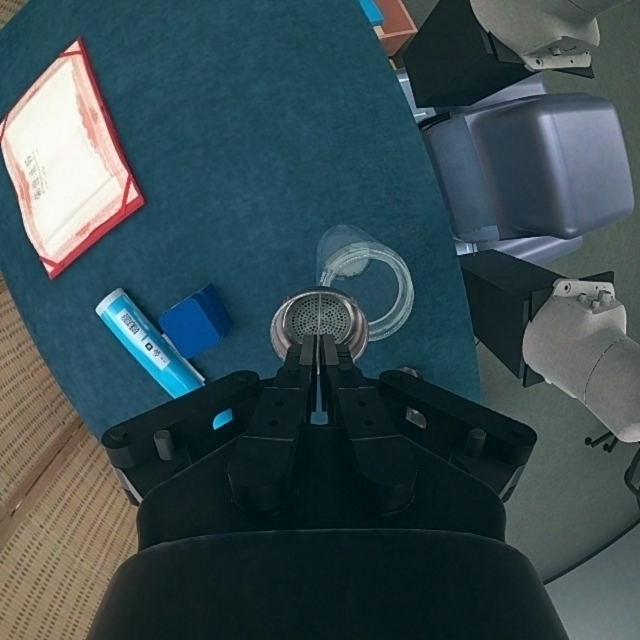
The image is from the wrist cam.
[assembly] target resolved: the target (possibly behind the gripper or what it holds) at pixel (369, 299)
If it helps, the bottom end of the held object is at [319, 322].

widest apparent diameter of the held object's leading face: 77 px
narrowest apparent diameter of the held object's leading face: 67 px
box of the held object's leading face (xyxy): [280, 286, 357, 353]
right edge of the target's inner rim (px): [408, 288]
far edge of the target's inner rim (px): [378, 335]
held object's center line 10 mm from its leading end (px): [319, 331]
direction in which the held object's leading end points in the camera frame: [-0.02, -0.50, 0.87]
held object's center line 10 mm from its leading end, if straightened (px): [319, 329]
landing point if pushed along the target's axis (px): [318, 307]
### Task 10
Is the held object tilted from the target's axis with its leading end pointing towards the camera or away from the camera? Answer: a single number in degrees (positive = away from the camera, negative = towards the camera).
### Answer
-8
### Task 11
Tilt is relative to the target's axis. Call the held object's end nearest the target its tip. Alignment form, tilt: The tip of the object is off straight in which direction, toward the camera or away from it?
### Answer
The tip is off straight by 8° toward the camera.
